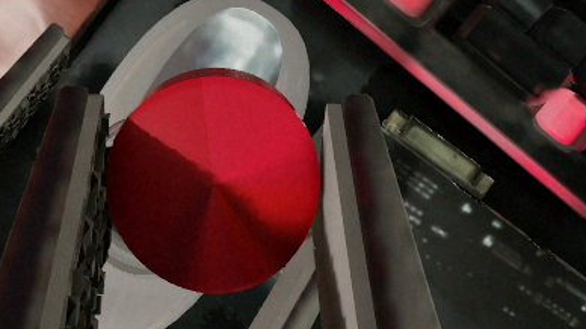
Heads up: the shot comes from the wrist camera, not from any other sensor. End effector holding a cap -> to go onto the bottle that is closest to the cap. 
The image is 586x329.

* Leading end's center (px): (214, 166)
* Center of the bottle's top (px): (144, 213)
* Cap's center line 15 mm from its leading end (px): (213, 181)
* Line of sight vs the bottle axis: 11 degrees
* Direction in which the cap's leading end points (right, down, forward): [-0.01, 0.03, 1.00]

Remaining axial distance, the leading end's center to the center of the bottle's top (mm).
Hard to tell when looking along the axis: roughly 0 to 10 mm. A side view would settle it.
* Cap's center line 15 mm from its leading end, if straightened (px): (212, 179)
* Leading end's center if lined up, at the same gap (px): (143, 216)
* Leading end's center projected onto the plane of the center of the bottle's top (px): (214, 164)

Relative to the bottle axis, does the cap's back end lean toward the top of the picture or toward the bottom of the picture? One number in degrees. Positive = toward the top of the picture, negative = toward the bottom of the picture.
-1

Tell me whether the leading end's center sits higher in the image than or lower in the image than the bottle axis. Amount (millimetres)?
Higher, 8 mm

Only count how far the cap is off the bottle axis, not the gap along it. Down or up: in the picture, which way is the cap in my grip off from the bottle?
up
